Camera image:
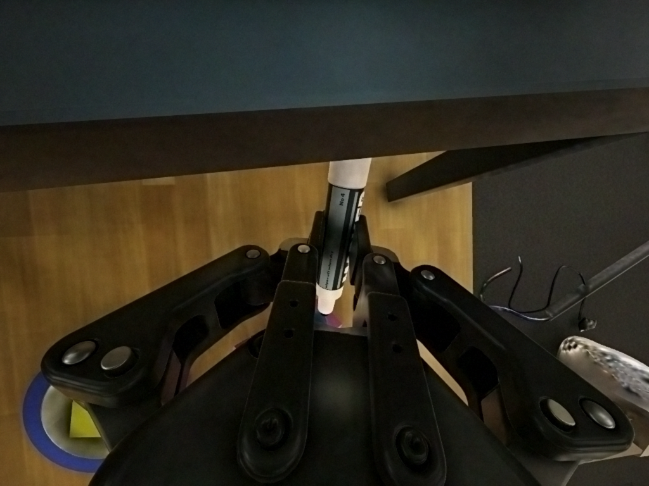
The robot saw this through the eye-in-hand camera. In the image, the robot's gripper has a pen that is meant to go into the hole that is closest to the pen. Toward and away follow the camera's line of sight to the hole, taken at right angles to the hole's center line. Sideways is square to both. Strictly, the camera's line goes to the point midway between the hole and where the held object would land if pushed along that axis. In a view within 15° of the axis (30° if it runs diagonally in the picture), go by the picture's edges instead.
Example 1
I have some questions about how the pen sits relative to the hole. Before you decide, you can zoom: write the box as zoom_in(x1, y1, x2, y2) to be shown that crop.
zoom_in(280, 260, 390, 370)
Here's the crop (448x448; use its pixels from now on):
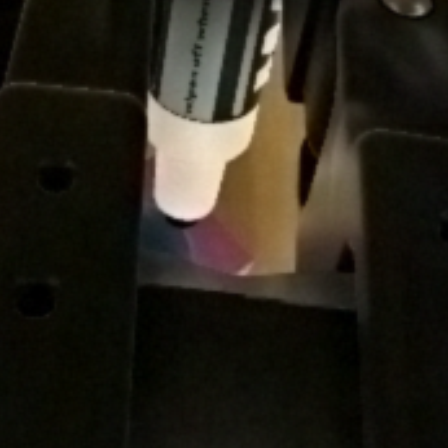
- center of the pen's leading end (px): (180, 221)
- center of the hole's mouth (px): (145, 245)
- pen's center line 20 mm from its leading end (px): (195, 135)
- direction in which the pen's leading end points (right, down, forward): [-0.12, 0.86, 0.50]
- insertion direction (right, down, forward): [-0.35, 0.78, 0.52]
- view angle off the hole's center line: 40 deg
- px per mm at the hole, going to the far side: 4.3
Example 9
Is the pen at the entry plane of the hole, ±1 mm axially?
no
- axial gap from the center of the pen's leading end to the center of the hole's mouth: 13 mm
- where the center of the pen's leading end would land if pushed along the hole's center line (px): (154, 265)
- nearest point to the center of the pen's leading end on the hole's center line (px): (170, 200)
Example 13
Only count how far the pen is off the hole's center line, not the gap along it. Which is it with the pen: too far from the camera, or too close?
Too close to the camera, 3 mm.
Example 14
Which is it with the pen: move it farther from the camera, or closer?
Move it farther from the camera, 3 mm.
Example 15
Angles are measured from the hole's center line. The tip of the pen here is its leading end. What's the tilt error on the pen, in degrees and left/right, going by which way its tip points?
14° right
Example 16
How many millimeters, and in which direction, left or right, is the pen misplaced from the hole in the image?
3 mm, right
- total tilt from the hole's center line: 14 deg
